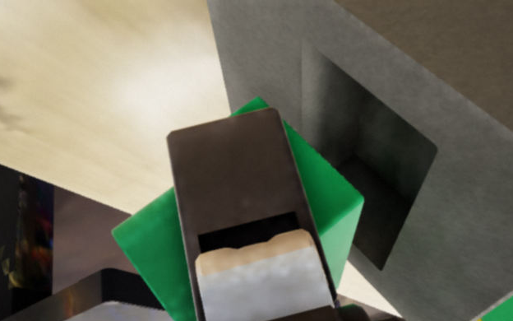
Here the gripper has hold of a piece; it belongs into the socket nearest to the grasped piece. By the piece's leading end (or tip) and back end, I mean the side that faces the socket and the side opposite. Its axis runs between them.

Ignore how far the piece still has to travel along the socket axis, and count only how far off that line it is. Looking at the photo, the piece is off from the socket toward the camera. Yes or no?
No
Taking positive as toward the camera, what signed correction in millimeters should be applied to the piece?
+3.1 mm
